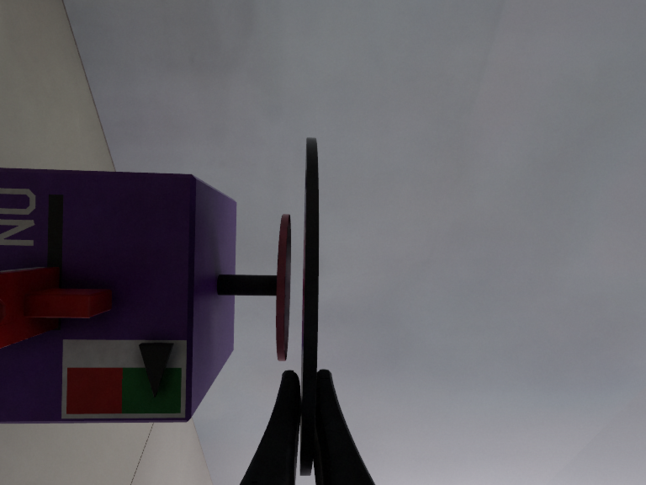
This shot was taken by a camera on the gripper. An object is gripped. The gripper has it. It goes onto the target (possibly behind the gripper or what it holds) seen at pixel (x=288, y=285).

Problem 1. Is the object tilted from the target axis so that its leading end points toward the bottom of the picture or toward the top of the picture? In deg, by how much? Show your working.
Leading end at (303, 294)
10 mm back along its center line: (323, 294)
If it were straight, that would be at (323, 294)
The difference has a component of 0.0 px toward the top of the picture
At about 2.02 px/mm, that's 0.0 / 2.02 = 0.0 mm
Its tail end leans asin(0.0 / 10) = 0° that way
So: 0 degrees
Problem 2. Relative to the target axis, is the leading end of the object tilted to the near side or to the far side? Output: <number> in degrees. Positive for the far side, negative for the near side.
0
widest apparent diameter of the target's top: 146 px
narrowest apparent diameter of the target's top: 5 px
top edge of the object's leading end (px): (306, 150)
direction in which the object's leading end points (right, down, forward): [-1.00, -0.02, -0.06]
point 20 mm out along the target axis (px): (322, 286)
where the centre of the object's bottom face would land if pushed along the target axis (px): (285, 294)
